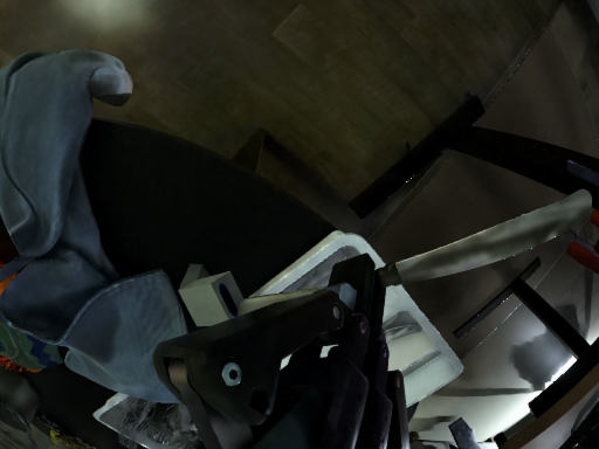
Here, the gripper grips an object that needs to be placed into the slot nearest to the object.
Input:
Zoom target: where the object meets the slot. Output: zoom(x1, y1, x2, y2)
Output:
zoom(160, 260, 280, 380)
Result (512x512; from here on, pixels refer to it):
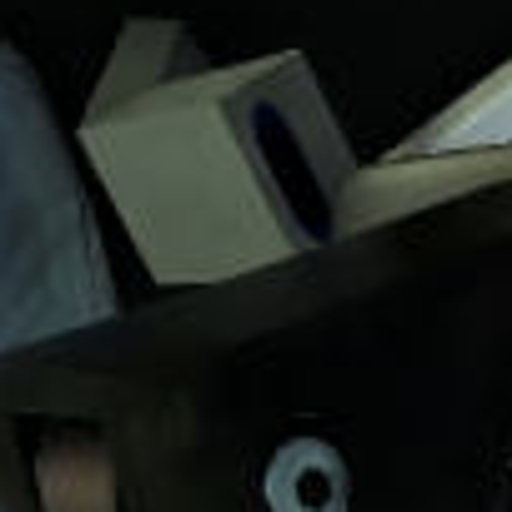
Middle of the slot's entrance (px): (293, 173)
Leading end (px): (346, 231)
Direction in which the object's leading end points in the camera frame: [-0.77, 0.34, 0.54]
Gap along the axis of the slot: 5.4 mm
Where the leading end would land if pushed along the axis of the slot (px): (327, 233)
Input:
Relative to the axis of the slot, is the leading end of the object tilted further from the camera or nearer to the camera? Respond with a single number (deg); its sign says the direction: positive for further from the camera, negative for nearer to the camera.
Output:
-2
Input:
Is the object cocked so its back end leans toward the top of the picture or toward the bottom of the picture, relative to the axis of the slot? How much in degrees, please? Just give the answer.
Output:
Up, 4°
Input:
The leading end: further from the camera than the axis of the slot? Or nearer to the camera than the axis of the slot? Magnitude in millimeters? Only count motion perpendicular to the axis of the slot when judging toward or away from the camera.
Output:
Further, 5.6 mm
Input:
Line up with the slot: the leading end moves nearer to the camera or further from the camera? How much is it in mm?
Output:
Nearer, 5.6 mm
